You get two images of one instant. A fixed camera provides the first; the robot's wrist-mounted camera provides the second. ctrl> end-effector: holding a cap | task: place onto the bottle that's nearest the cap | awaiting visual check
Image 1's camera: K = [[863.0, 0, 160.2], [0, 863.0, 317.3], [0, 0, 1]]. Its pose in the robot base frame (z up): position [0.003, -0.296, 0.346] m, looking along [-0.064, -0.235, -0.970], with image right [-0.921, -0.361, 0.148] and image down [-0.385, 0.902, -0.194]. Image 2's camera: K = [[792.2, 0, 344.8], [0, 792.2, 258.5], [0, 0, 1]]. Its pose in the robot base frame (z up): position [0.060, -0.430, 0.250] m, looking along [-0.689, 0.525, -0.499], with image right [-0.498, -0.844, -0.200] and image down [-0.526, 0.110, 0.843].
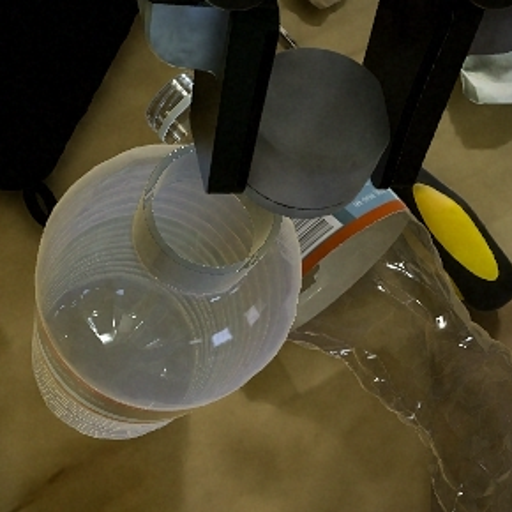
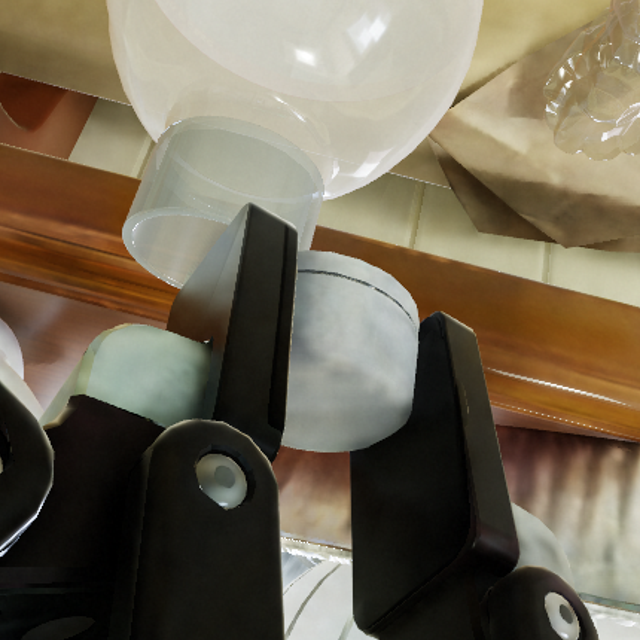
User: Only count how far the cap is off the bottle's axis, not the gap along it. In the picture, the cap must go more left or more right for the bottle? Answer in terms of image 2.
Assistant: More left
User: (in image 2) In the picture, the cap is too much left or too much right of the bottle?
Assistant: Too much right
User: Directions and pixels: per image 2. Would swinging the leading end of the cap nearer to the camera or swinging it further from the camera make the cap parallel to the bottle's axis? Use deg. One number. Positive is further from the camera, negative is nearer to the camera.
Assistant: -11
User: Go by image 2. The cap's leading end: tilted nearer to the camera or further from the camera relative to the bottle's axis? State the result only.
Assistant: Further
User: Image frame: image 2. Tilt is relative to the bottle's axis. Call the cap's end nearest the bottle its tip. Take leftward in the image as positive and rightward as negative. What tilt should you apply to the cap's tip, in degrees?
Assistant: -2°
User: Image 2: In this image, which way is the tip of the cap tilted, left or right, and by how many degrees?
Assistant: Left, 2 degrees
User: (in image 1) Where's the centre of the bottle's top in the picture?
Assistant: [214, 206]
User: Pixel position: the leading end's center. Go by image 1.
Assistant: [296, 157]
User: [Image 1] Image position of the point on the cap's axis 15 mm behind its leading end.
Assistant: [318, 107]
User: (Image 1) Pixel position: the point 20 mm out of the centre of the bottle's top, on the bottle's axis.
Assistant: [240, 166]
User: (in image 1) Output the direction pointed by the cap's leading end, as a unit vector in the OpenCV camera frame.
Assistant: [-0.10, 0.38, 0.92]
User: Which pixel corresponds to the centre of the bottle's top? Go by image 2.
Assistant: [211, 262]
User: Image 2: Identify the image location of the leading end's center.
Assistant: [323, 311]
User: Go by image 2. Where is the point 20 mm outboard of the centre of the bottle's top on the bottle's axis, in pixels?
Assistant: [167, 393]
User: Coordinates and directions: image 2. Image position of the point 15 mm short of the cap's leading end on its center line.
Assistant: [308, 405]
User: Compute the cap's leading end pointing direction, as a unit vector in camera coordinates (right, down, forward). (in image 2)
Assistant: [0.12, -0.75, 0.65]
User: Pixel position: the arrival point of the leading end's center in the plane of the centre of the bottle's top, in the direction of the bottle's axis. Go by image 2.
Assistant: [329, 290]
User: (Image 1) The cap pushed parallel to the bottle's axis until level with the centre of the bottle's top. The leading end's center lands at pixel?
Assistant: [291, 164]
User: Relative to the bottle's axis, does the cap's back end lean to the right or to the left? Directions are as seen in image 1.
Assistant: Left
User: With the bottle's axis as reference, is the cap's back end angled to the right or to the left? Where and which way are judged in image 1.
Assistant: Left
